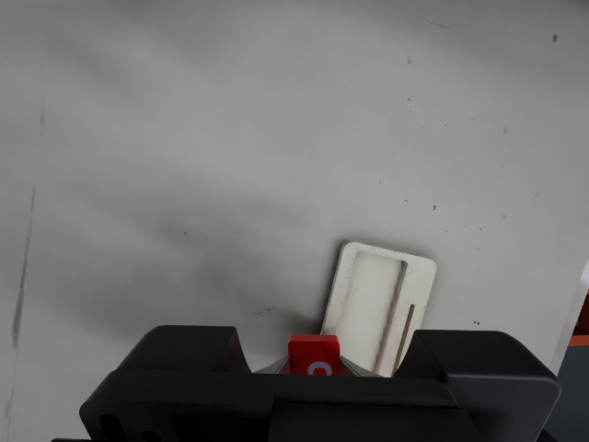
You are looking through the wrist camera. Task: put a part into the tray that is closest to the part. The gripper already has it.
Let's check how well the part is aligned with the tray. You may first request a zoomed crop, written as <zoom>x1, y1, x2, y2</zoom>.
<zoom>210, 102, 550, 442</zoom>
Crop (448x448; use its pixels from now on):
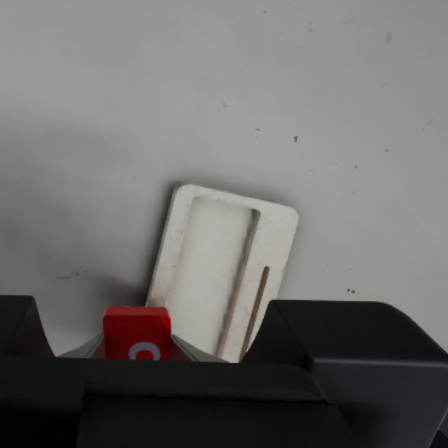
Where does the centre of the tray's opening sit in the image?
(201, 299)
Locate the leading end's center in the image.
(136, 339)
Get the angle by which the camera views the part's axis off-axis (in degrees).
28
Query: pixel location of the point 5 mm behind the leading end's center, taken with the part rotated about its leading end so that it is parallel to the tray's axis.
(137, 346)
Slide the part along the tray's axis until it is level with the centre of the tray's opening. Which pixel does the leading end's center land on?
(136, 326)
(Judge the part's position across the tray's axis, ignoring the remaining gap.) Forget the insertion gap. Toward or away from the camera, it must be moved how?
Toward the camera
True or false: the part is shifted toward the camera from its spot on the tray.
False
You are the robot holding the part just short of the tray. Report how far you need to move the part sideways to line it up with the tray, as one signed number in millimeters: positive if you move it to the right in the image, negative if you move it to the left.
+35.9 mm
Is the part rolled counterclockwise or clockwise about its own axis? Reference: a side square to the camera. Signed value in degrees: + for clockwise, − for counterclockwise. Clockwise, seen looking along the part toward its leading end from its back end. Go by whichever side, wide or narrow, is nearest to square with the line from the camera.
1
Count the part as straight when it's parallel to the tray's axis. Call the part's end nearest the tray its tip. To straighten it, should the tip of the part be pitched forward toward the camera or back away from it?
The tip should be pitched forward toward the camera.
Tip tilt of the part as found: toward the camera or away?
As found, the tip is tilted 7° away from the camera.
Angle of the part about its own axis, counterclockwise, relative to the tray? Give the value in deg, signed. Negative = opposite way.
14
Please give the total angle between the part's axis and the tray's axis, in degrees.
7
